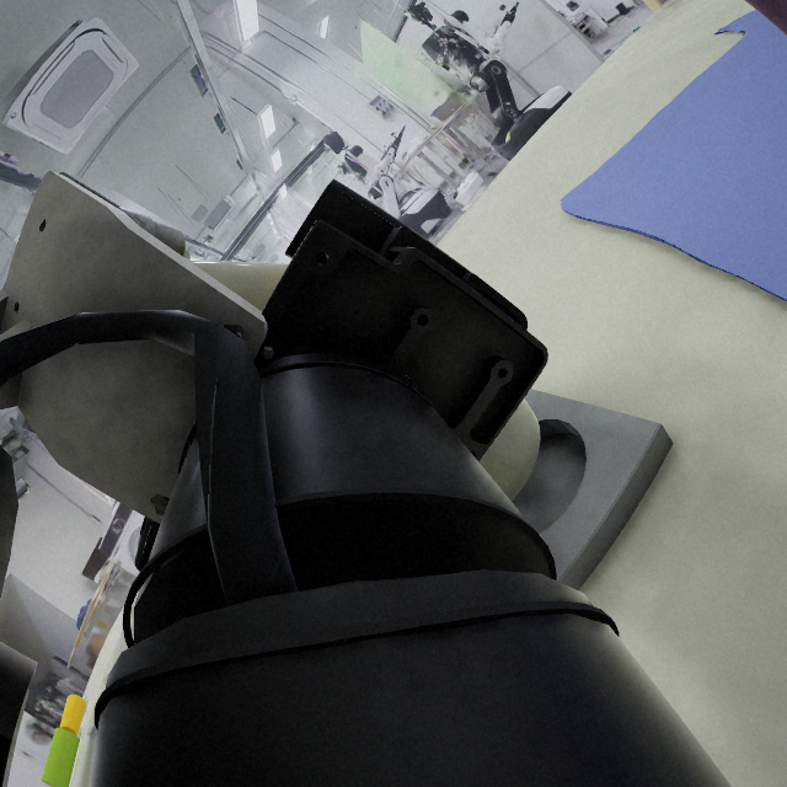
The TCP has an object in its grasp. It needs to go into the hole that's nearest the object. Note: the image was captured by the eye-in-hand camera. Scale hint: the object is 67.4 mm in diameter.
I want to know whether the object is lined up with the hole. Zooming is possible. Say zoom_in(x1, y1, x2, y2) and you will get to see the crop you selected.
zoom_in(420, 330, 700, 610)
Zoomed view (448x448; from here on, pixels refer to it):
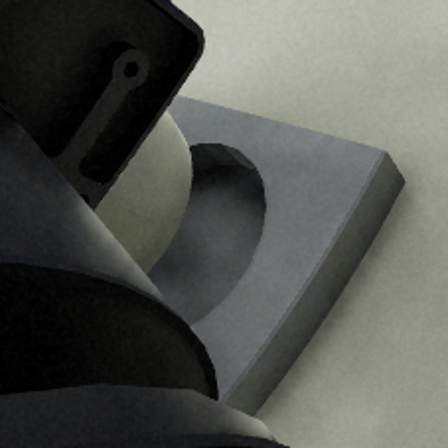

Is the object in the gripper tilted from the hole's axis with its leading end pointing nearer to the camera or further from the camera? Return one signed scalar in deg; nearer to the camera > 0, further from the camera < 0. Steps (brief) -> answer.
Leading end at (125, 210)
10 mm back along its center line: (101, 197)
If it were straight, that would be at (105, 194)
The difference has a component of 1.7 px further from the camera
At about 1.82 px/mm, that's 1.7 / 1.82 = 0.9 mm
Its back end leans asin(0.9 / 10) = 5° that way, so its leading end points nearer to the camera
Final answer: 5

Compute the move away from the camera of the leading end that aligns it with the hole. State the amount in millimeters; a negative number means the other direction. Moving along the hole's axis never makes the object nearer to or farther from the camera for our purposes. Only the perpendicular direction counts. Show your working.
Leading end at (125, 210), hole at (168, 236)
Gap along the axis ≈ 9.9 mm
Pushed straight in, it lands at (144, 224)
Its miss has a component of 26.7 px further from the camera
Scale that way ≈ 2.01 px/mm
Offset = 26.7 / 2.01 = 13.3 mm
Final answer: -13.3

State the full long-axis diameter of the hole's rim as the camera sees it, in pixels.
225 px

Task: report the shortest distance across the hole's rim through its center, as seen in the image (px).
148 px

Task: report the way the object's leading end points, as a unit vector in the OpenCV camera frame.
[0.86, 0.46, 0.23]

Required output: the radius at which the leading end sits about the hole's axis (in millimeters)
13.4 mm
